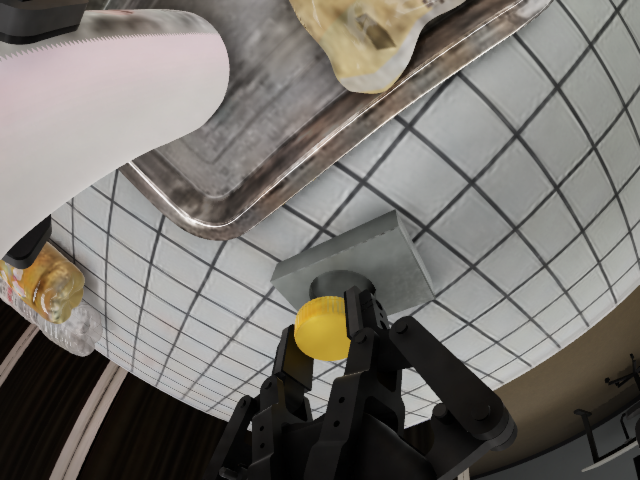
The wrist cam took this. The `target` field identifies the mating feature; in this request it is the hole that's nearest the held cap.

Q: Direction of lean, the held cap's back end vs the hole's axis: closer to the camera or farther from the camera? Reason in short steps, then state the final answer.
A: If it were straight, the held cap would be seen about 51° from end-on
It's seen about 42° from end-on
Its back end leans 51 - 42 = 9° closer to the camera, so its leading end points farther from the camera
Answer: Closer

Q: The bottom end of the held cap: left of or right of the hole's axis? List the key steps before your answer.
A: Leading end at (329, 323), hole at (342, 295)
Gap along the axis ≈ 19.1 mm
Pushed straight in, it lands at (333, 299)
Its miss has a component of 9.0 px left
Scale that way ≈ 1.62 px/mm
Offset = 9.0 / 1.62 = 5.6 mm
Answer: Left

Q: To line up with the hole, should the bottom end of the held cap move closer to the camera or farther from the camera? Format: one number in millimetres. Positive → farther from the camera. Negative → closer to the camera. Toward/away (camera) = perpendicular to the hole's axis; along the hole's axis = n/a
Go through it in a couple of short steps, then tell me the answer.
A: Leading end at (329, 323), hole at (342, 295)
Gap along the axis ≈ 19.1 mm
Pushed straight in, it lands at (333, 299)
Its miss has a component of 4.7 px farther from the camera
Scale that way ≈ 1.12 px/mm
Offset = 4.7 / 1.12 = 4.2 mm
Answer: -4.2

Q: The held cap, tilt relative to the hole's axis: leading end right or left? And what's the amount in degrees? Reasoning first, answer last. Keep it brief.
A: Leading end at (329, 323)
10 mm back along its center line: (329, 335)
If it were straight, that would be at (327, 336)
The difference has a component of 1.8 px right
At about 1.82 px/mm, that's 1.8 / 1.82 = 1.0 mm
Its back end leans asin(1.0 / 10) = 6° that way, so its leading end points left
Answer: Left, 6 degrees
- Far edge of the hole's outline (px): (339, 317)
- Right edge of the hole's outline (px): (376, 299)
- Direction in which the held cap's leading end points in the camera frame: [0.02, -0.44, 0.90]
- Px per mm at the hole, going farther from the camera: 1.1
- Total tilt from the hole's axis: 11 degrees
